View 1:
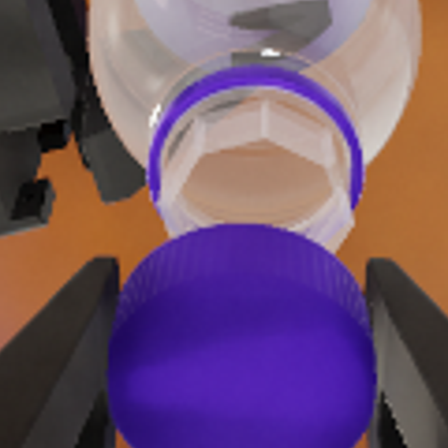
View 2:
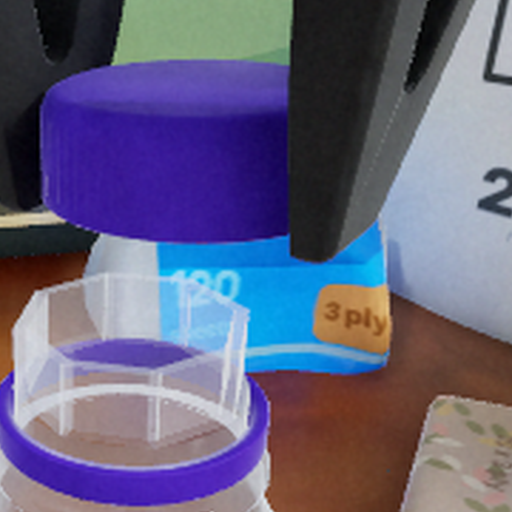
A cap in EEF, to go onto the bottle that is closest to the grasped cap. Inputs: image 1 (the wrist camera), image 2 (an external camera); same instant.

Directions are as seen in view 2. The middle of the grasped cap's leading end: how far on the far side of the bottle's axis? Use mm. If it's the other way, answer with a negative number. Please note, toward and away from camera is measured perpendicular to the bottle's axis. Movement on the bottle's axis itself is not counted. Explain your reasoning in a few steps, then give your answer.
View 2: leading end at (185, 196), bottle at (130, 318)
View 1: leading end at (241, 325), bottle at (256, 215)
Let g be the gap along the axis, d the offset away from view 2's camera, and s the offset to the right in view 2
s ≈ 4.9 mm
In view 2 it looks 12.7 mm out along the axis: 0.9 g + 0.44 d - 0.01 s = 12.7
In view 1 it looks 12.7 mm out along the axis: 0.54 g + 0.77 d + 0.34 s = 12.7
Solving: g = 10.9 mm, d = 6.7 mm
Final answer: 6.7

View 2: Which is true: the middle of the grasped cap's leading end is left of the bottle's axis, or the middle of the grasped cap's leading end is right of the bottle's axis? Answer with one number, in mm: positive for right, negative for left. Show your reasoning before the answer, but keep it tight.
Leading end at (185, 196), bottle at (130, 318)
Gap along the axis ≈ 11.1 mm
Pushed straight on, it lands at (179, 293)
Its miss has a component of 47.5 px right
Scale that way ≈ 9.66 px/mm
Offset = 47.5 / 9.66 = 4.9 mm
Final answer: 4.9

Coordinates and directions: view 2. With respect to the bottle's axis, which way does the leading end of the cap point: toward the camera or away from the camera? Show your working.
If it were straight, the cap would be seen about 70° from end-on
It's seen about 73° from end-on
Its rear end leans 73 - 70 = 3° away from the camera, so its leading end points toward the camera
Final answer: Toward
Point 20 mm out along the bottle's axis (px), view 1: (257, 319)
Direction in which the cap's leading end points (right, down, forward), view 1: [0.02, -0.42, 0.91]
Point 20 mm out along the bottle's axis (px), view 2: (138, 130)
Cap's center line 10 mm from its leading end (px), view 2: (192, 99)
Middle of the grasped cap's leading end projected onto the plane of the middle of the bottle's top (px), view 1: (242, 269)
